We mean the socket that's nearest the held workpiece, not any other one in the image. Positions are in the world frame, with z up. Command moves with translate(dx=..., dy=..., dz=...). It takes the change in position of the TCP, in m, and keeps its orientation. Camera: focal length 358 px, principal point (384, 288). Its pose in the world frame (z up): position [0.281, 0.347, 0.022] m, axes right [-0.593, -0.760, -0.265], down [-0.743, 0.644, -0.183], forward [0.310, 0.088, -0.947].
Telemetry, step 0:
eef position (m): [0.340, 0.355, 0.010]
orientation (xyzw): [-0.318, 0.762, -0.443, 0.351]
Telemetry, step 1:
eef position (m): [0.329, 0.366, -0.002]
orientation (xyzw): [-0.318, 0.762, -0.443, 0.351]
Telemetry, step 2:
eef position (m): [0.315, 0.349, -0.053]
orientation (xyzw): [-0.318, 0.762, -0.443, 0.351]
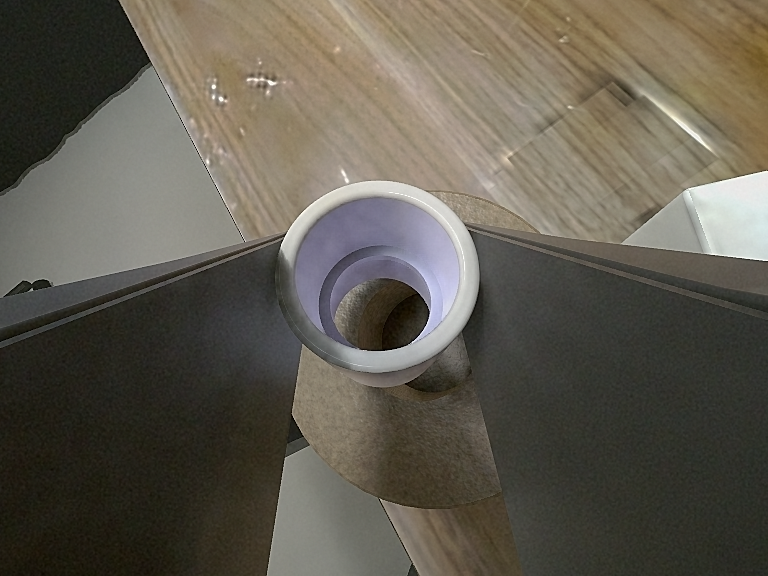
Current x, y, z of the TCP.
[0.315, 0.349, -0.053]
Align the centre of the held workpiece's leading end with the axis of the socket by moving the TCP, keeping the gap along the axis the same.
translate(dx=-0.008, dy=-0.005, dz=0.000)
